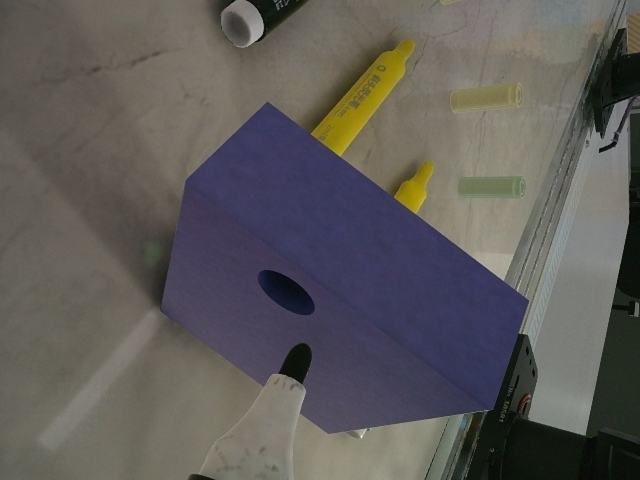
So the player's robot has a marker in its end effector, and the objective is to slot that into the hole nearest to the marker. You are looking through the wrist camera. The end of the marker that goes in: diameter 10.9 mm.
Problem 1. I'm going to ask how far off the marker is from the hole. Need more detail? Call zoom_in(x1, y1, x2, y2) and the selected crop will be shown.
zoom_in(130, 140, 470, 480)
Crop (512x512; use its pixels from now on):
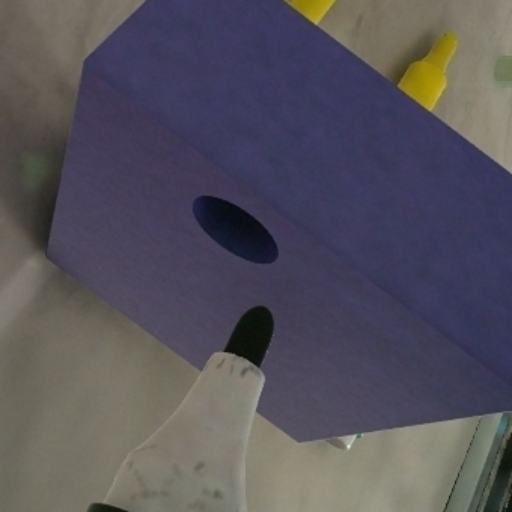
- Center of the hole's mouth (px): [234, 230]
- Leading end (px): [264, 307]
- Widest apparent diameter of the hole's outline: 102 px
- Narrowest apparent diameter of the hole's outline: 42 px
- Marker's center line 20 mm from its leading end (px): [189, 476]
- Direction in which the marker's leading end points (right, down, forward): [0.36, -0.72, 0.59]
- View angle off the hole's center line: 66 degrees
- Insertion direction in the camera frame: [0.49, -0.69, 0.53]
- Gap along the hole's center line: 8 mm
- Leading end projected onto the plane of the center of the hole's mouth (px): [298, 254]
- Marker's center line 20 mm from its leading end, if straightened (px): [165, 465]
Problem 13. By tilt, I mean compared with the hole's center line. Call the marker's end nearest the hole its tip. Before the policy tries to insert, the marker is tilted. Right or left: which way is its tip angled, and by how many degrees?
Left, 7 degrees
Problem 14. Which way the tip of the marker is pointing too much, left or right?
It points too much to the left.
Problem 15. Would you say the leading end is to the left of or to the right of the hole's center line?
Right
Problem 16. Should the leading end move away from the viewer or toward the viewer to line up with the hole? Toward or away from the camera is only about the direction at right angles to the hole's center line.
Away
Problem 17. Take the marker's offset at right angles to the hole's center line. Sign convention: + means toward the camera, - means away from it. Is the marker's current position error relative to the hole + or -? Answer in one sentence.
The error is +.
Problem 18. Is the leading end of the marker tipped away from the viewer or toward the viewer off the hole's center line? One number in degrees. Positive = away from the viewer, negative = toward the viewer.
4
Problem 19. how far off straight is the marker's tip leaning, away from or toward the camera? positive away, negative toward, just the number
+4°
